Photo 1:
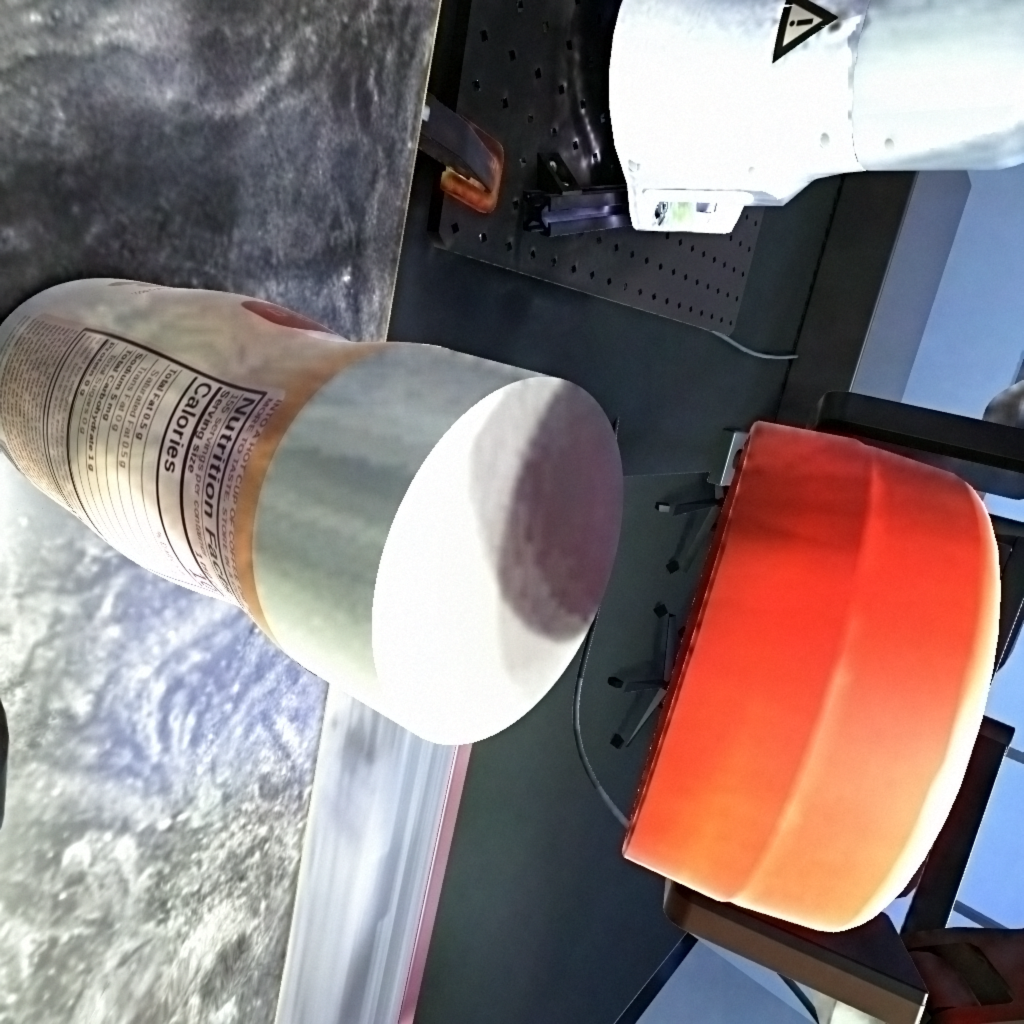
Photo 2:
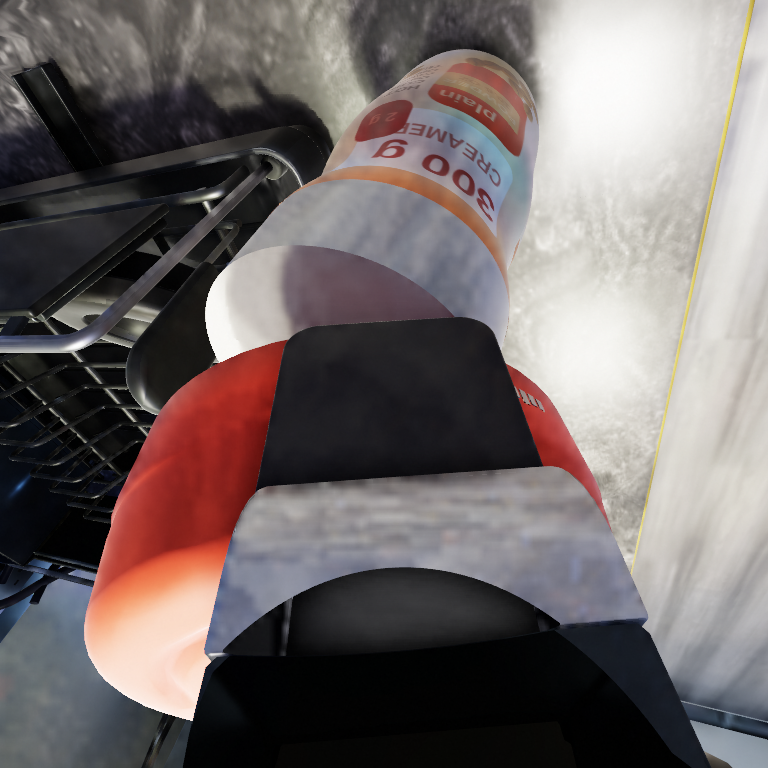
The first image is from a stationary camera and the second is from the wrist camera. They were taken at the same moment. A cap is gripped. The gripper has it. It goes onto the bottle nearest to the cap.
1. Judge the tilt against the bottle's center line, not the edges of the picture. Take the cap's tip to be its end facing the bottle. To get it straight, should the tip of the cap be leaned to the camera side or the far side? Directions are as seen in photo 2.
Lean it 10.7° to the camera side.
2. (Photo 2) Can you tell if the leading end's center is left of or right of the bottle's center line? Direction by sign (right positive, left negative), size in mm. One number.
13.7
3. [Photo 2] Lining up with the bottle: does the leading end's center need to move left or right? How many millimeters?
13.7 mm left
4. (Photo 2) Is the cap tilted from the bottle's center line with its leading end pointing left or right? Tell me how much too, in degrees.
18.0 deg left
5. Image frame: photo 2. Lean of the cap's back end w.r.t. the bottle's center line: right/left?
Right
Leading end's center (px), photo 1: [685, 632]
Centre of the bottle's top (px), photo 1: [525, 567]
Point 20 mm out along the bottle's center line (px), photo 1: [623, 610]
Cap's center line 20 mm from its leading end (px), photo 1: [808, 673]
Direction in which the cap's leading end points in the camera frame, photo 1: [-0.92, -0.28, 0.26]
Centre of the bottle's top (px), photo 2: [340, 375]
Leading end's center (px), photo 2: [363, 485]
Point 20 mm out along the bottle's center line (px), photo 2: [305, 443]
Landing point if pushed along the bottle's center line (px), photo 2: [399, 389]
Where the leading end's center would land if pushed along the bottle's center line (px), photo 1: [564, 579]
